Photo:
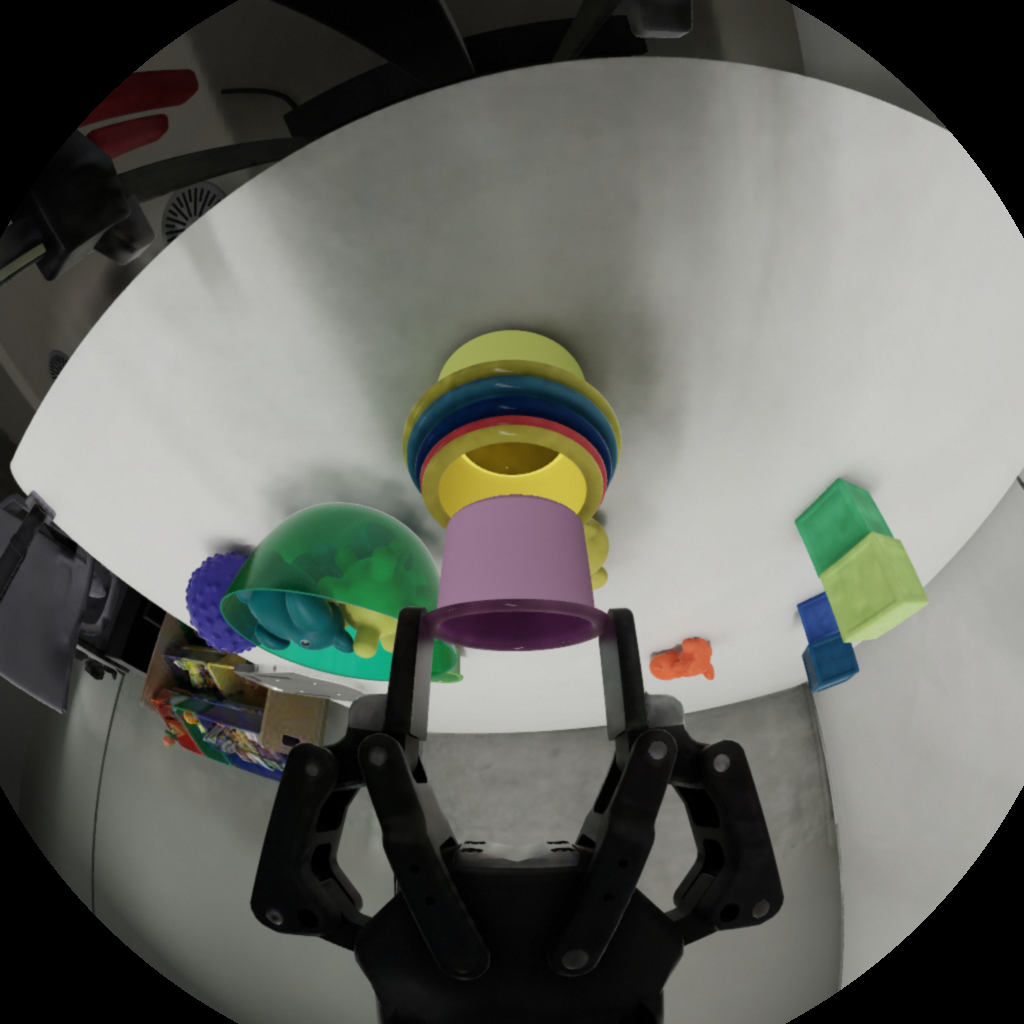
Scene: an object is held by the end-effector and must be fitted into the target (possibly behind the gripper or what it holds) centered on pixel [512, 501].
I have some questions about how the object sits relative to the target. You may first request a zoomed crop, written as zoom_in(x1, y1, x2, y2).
zoom_in(390, 360, 690, 660)
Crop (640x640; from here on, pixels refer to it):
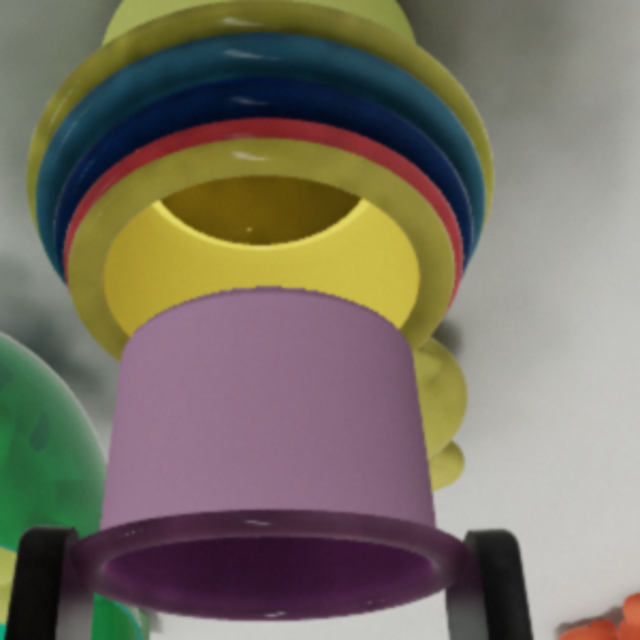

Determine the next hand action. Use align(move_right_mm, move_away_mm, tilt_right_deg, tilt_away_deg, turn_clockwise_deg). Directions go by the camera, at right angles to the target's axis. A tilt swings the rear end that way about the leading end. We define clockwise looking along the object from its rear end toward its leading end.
align(-0.8, -4.3, 0, -8, 0)

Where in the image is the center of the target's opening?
(261, 301)

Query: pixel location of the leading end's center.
(267, 357)

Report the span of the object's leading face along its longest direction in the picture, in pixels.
278 px

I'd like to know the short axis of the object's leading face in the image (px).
135 px

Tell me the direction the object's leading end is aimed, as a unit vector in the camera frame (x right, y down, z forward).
[0.00, -0.86, 0.51]

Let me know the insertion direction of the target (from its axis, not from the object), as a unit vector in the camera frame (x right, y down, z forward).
[0.00, -0.78, 0.63]

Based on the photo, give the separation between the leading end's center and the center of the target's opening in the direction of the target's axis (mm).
9 mm

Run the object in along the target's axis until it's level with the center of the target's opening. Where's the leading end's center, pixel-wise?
(266, 317)
